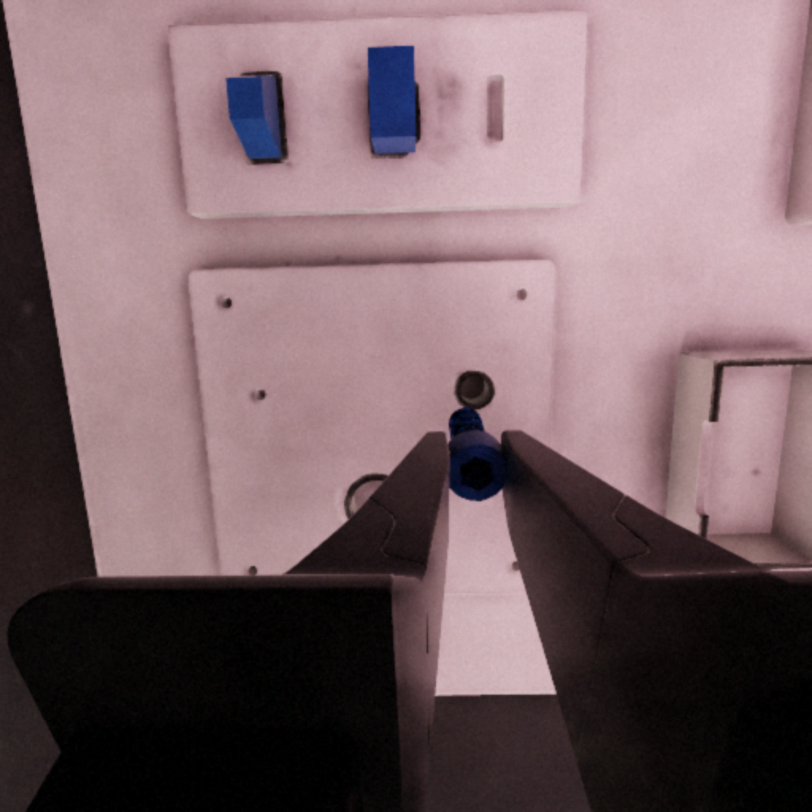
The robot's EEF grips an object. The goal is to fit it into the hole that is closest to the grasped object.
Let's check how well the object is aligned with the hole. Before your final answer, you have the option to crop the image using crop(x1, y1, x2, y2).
crop(390, 340, 550, 500)
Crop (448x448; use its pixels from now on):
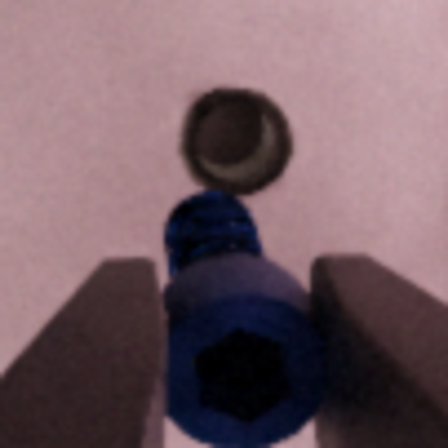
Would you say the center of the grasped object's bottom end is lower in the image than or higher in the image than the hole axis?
Lower
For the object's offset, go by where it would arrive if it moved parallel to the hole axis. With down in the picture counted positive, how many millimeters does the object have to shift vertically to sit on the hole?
-2.0 mm
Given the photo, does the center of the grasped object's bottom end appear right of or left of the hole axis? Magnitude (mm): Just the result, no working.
Left, 6.2 mm
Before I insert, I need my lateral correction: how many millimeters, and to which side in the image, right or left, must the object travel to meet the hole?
6.2 mm, right
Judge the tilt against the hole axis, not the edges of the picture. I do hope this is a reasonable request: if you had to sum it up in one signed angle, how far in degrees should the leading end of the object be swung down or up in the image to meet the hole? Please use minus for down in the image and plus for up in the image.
-8°
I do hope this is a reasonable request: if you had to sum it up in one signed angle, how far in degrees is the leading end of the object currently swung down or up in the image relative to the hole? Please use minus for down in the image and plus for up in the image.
+8°
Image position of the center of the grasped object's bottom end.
(209, 231)
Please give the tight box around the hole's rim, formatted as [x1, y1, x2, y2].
[196, 103, 274, 180]
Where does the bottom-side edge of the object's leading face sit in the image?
(207, 273)
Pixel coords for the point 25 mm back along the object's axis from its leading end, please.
(238, 357)
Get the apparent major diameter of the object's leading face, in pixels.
93 px
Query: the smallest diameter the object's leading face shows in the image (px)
84 px
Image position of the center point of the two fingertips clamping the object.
(213, 320)
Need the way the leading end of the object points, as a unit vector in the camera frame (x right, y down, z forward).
[0.02, -0.34, 0.94]
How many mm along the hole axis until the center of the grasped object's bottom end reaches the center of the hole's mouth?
Unclear from nearly end-on: roughly 31 to 48 mm. A look from the side would settle it.
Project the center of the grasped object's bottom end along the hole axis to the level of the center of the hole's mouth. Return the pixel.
(179, 159)
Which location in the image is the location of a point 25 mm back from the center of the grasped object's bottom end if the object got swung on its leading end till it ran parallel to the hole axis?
(243, 312)
